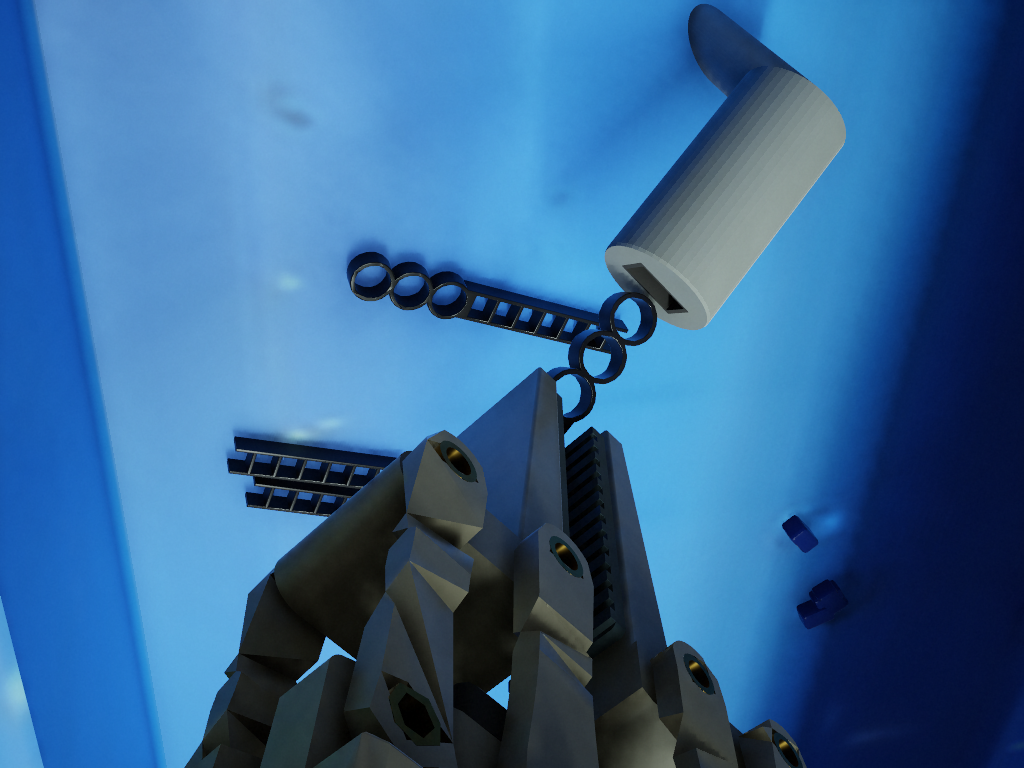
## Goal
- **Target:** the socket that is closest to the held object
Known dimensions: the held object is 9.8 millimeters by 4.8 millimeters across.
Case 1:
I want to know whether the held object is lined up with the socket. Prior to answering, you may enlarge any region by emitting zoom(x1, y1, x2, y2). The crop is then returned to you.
zoom(520, 240, 700, 420)
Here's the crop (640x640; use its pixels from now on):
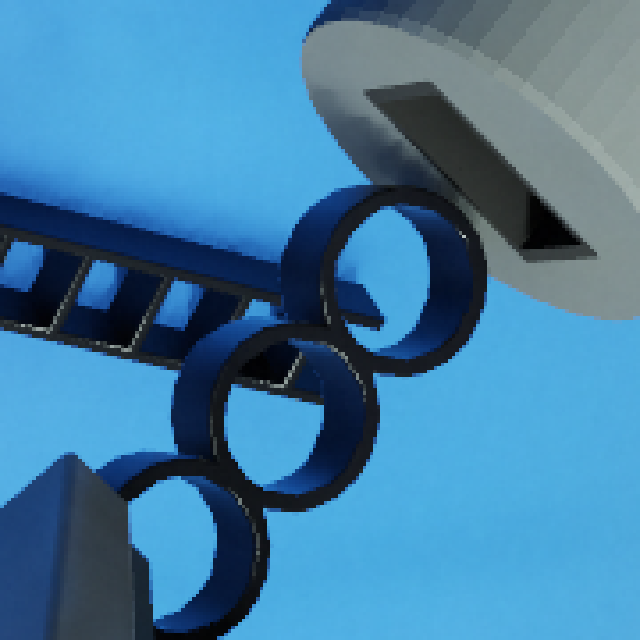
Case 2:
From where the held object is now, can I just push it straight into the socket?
Not yet. Tilt the held object's rear end 4 degrees nearer to the camera, pivoting on its leading end. Shift the held object 5 mm nearer to the camera. Then guide it straight in.
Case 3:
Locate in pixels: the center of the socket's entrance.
(479, 173)
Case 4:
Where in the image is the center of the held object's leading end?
(441, 209)
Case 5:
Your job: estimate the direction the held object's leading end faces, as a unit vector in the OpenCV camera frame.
[0.63, -0.76, 0.17]
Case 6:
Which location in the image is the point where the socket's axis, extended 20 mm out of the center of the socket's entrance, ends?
(246, 472)
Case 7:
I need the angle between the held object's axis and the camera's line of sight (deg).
73 degrees
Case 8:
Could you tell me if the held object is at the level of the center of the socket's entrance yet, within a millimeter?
Yes
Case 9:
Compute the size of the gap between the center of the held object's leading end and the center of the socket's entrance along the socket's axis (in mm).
1 mm
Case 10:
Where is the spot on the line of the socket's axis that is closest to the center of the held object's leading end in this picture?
(470, 185)
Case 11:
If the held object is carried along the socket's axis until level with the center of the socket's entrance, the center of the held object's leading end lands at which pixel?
(450, 197)
